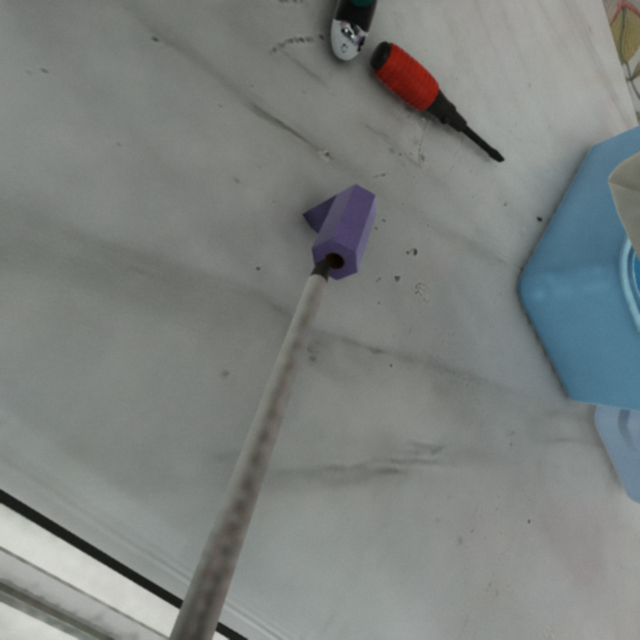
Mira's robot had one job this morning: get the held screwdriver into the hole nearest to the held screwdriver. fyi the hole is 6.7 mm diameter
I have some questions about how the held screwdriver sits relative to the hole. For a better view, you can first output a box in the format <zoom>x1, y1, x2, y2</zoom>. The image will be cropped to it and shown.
<zoom>260, 190, 370, 300</zoom>
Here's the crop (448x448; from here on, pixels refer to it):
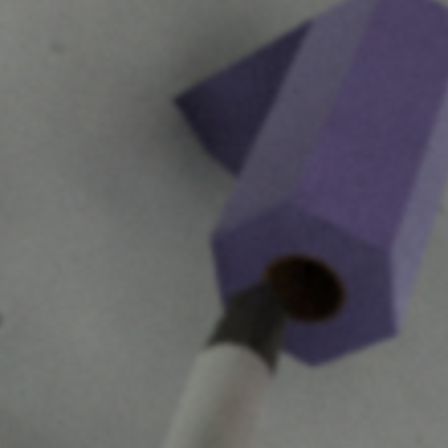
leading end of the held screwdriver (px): (265, 285)
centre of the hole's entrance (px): (303, 289)
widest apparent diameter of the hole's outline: 78 px
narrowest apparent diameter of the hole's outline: 59 px
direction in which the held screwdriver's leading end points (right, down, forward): [0.21, -0.68, 0.70]
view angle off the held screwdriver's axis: 36 deg
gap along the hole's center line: 4.5 mm
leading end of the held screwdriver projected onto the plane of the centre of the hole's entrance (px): (279, 251)
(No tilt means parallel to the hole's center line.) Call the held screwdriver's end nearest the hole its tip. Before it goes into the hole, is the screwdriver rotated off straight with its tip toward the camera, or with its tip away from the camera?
It's rotated with its tip away from the camera.
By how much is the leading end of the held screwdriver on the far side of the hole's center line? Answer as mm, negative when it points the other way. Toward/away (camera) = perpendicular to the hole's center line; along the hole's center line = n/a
-2.8
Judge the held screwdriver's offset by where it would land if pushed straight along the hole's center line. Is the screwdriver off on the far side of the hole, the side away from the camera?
No
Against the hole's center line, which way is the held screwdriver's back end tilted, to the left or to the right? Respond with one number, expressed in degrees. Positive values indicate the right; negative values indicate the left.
2
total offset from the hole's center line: 4.2 mm
